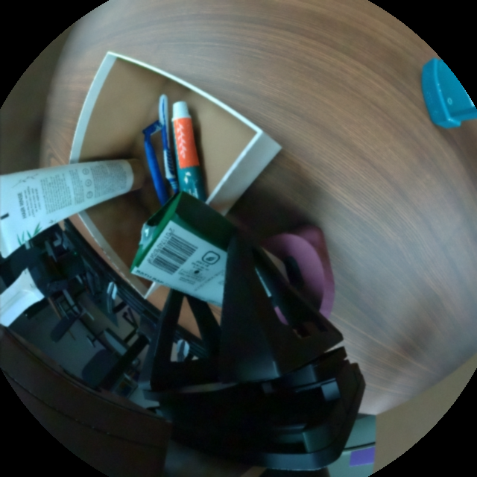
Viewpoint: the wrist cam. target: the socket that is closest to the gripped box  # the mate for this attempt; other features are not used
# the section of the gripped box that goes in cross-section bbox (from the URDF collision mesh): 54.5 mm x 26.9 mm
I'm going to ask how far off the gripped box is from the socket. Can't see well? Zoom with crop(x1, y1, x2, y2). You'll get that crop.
crop(100, 160, 350, 410)
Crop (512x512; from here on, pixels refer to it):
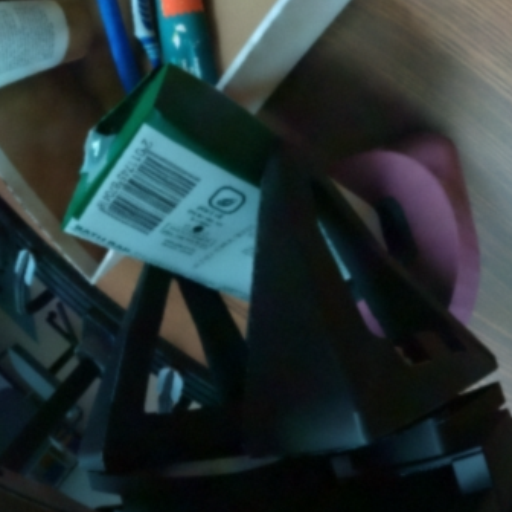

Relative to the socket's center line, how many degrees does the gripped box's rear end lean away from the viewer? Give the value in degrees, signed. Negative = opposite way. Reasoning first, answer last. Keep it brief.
Leading end at (323, 263)
50 mm back along its center line: (213, 207)
If it were straight, that would be at (206, 217)
The difference has a component of 1.9 px toward the viewer
At about 1.34 px/mm, that's 1.9 / 1.34 = 1.4 mm
Its rear end leans asin(1.4 / 50) = 2° that way, so its leading end points away from the viewer
Final answer: -2

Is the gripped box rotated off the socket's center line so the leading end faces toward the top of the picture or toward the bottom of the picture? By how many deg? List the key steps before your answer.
Leading end at (323, 263)
50 mm back along its center line: (213, 207)
If it were straight, that would be at (206, 217)
The difference has a component of 11.7 px toward the top of the picture
At about 3.33 px/mm, that's 11.7 / 3.33 = 3.5 mm
Its rear end leans asin(3.5 / 50) = 4° that way, so its leading end points toward the bottom of the picture
Final answer: Down, 4°

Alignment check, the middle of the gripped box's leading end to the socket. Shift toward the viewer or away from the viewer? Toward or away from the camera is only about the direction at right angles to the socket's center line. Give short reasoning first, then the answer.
Leading end at (323, 263), socket at (338, 268)
Gap along the axis ≈ 4.6 mm
Pushed straight in, it lands at (331, 266)
Its miss has a component of 6.8 px away from the viewer
Scale that way ≈ 1.84 px/mm
Offset = 6.8 / 1.84 = 3.7 mm
Final answer: Toward

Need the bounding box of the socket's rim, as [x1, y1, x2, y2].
[286, 207, 406, 320]

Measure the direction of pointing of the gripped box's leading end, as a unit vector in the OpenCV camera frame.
[0.71, 0.48, 0.51]

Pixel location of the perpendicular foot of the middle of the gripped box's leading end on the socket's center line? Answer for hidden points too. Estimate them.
(329, 265)
